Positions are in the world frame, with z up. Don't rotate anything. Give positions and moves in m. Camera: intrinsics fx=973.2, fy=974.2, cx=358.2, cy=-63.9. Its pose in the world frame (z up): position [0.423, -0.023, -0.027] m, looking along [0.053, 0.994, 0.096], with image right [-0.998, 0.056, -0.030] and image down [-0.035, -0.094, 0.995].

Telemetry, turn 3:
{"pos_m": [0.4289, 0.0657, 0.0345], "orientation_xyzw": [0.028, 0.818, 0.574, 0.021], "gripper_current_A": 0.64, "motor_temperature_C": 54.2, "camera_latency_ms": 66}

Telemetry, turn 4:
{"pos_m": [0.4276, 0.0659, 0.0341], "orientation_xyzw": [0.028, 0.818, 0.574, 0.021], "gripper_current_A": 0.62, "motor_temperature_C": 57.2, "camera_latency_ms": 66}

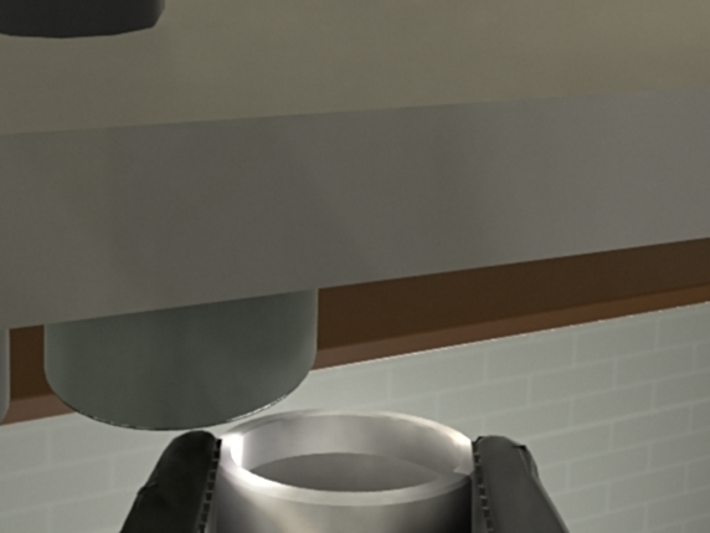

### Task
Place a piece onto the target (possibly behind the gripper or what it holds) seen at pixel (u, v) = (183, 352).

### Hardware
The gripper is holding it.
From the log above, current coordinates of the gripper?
[0.4276, 0.0659, 0.0341]

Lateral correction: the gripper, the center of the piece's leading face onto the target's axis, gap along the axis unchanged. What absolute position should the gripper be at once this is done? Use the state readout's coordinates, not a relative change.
[0.4439, 0.0673, 0.0341]

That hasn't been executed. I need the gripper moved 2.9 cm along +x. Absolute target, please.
[0.4566, 0.0659, 0.0341]

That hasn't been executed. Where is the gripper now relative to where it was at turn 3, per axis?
[-0.0013, 0.0002, -0.0004]
